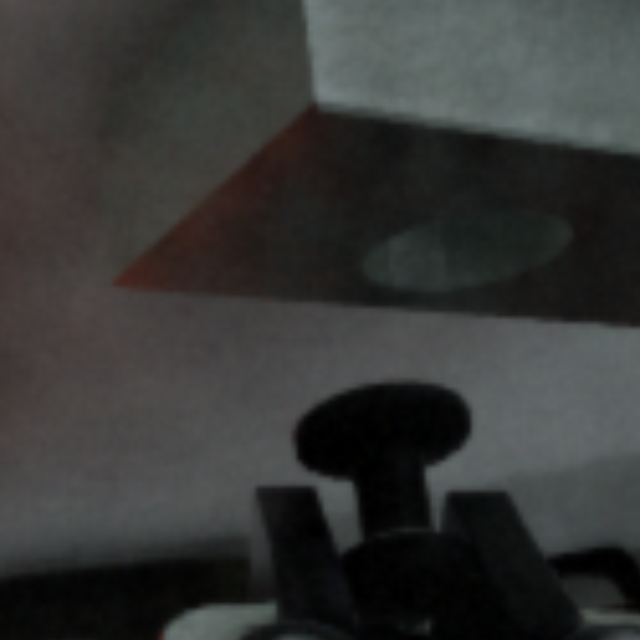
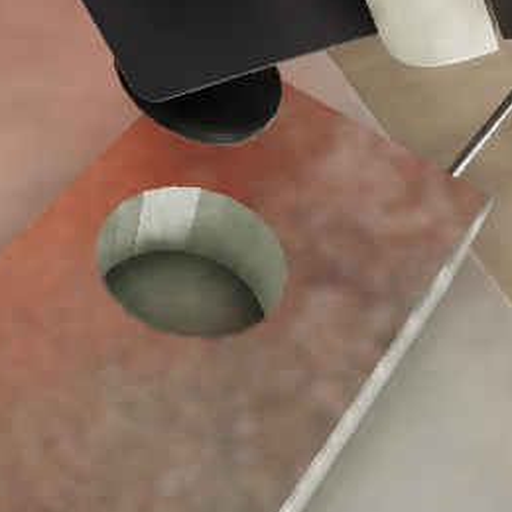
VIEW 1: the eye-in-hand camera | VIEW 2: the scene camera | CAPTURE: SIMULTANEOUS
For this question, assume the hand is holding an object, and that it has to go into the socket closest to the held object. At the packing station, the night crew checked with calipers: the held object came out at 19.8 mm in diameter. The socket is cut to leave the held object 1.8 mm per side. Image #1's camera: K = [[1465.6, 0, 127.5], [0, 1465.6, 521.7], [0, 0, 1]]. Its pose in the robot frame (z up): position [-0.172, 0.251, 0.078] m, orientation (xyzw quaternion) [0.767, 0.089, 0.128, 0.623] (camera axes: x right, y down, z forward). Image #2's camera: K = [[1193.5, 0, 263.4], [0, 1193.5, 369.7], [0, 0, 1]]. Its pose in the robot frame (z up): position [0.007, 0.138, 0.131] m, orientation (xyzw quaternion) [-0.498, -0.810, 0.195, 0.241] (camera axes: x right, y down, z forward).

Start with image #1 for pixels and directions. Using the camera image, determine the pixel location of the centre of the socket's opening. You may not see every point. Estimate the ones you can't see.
(466, 253)
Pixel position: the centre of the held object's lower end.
(379, 420)
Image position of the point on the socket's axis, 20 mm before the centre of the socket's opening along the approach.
(489, 423)
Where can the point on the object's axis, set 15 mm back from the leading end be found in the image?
(399, 542)
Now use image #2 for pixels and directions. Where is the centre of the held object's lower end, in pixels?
(194, 81)
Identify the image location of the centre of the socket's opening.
(192, 259)
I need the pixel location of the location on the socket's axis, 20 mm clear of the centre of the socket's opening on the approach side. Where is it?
(219, 142)
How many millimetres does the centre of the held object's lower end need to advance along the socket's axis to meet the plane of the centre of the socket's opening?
17.6 mm
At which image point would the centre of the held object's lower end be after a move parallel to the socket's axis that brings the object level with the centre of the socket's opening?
(173, 185)
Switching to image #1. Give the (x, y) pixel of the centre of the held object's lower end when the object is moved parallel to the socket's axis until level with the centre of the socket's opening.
(361, 273)
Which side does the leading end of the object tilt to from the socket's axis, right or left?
Left
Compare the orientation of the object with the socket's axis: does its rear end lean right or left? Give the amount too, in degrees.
2 deg right
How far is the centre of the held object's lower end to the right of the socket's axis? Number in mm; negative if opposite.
-11.9
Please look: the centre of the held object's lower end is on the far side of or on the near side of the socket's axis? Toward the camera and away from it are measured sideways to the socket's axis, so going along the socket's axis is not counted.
Far side
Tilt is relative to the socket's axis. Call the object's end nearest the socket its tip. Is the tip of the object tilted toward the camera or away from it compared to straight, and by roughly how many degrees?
Away from the camera, 12°
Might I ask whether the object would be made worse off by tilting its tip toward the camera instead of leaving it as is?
No
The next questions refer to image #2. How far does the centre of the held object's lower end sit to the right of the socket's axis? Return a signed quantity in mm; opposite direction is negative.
-4.2
